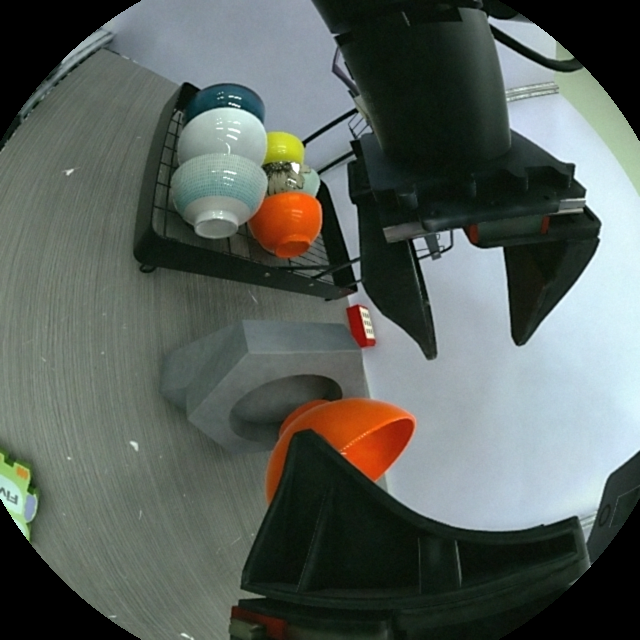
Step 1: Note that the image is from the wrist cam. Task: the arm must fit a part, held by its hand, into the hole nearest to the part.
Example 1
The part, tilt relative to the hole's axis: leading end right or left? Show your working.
Leading end at (307, 423)
10 mm back along its center line: (314, 432)
If it were straight, that would be at (311, 434)
The difference has a component of 3.1 px right
At about 1.36 px/mm, that's 3.1 / 1.36 = 2.3 mm
Its back end leans asin(2.3 / 10) = 13° that way, so its leading end points left
=> Left

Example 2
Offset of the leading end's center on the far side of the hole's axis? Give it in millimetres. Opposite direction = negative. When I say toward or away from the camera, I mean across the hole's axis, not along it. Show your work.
Leading end at (307, 423), hole at (287, 414)
Gap along the axis ≈ 6.2 mm
Pushed straight in, it lands at (304, 416)
Its miss has a component of 8.0 px to the far side
Scale that way ≈ 0.65 px/mm
Offset = 8.0 / 0.65 = 12.3 mm
=> +12.3

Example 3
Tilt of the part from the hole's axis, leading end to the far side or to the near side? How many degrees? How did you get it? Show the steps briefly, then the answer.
If it were straight, the part would be seen about 63° from end-on
It's seen about 59° from end-on
Its back end leans 63 - 59 = 4° to the near side, so its leading end points to the far side
=> Far side, 4°
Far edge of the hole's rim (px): (297, 436)
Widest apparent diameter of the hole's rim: 118 px
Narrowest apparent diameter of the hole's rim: 61 px
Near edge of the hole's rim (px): (273, 380)
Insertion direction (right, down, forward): [-0.35, -0.59, 0.73]
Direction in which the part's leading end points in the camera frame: [-0.54, -0.44, 0.72]
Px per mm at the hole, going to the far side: 0.7
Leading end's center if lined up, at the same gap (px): (290, 421)
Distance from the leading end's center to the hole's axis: 16.6 mm
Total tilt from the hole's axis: 14°
